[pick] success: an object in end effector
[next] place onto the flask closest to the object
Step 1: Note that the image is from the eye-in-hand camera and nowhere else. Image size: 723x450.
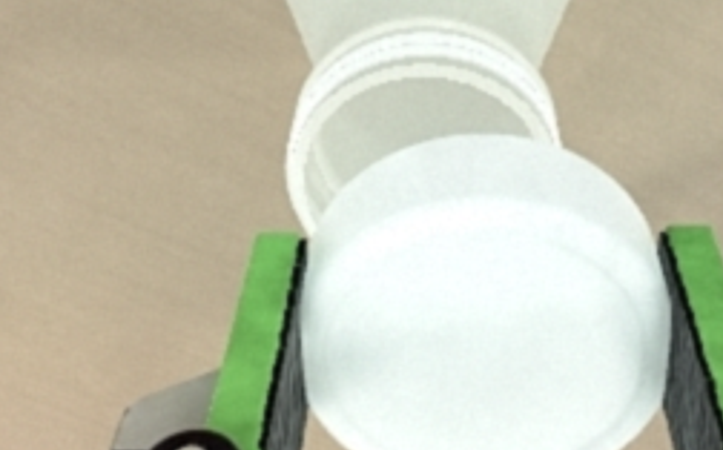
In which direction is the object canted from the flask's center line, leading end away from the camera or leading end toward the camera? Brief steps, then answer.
If it were straight, the object would be seen about 37° from end-on
It's seen about 39° from end-on
Its back end leans 39 - 37 = 2° away from the camera, so its leading end points toward the camera
Answer: Toward
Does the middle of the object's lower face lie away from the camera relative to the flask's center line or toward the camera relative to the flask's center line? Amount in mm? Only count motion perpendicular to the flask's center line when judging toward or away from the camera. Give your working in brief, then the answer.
Leading end at [480, 279], flask at [426, 185]
Gap along the axis ≈ 18.6 mm
Pushed straight on, it lands at [476, 212]
Its miss has a component of 28.0 px away from the camera
Scale that way ≈ 4.96 px/mm
Offset = 28.0 / 4.96 = 5.6 mm
Answer: Away, 5.6 mm
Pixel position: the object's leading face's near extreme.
[478, 129]
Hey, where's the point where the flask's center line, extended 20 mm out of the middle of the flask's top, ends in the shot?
[425, 256]
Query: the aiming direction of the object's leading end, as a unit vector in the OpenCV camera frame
[0.02, -0.46, 0.89]
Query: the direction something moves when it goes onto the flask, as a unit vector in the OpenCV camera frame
[0.01, -0.44, 0.90]
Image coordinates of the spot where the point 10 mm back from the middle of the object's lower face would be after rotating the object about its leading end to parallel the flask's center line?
[483, 321]
